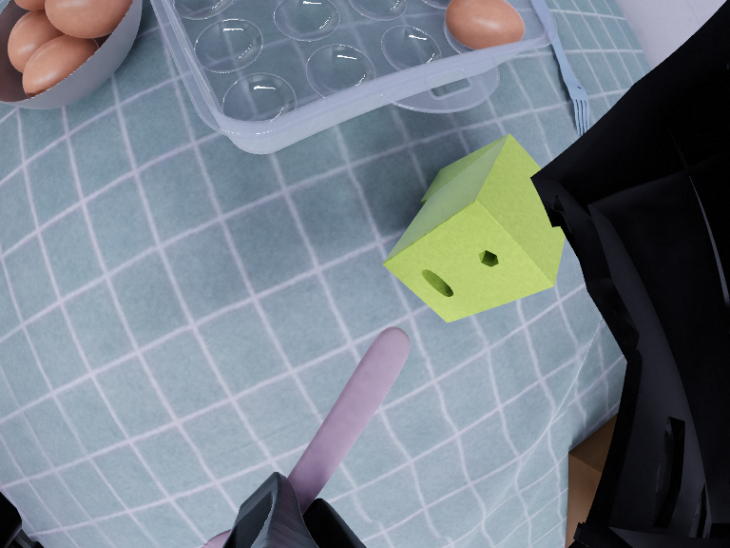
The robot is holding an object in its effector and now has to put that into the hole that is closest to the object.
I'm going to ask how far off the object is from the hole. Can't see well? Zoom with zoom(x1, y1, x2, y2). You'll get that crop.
zoom(290, 170, 550, 430)
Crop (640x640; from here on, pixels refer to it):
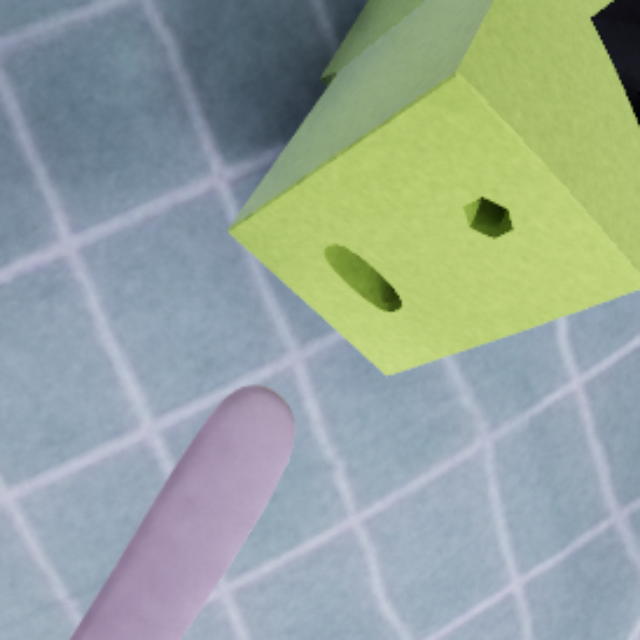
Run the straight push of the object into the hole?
Not yet. Move the object 3 mm to the right. Then guide it straight in.
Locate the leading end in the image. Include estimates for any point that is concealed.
(276, 394)
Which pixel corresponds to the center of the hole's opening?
(363, 279)
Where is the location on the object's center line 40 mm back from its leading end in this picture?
(149, 594)
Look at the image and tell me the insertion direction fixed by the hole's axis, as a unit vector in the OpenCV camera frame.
[0.51, -0.69, 0.51]
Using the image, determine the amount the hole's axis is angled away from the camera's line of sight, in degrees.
54°
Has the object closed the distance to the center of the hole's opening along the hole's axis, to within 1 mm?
No
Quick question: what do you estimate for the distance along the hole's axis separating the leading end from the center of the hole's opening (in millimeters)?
29 mm
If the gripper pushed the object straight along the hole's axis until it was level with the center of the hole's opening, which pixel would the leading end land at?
(348, 271)
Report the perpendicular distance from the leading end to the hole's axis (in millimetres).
3 mm
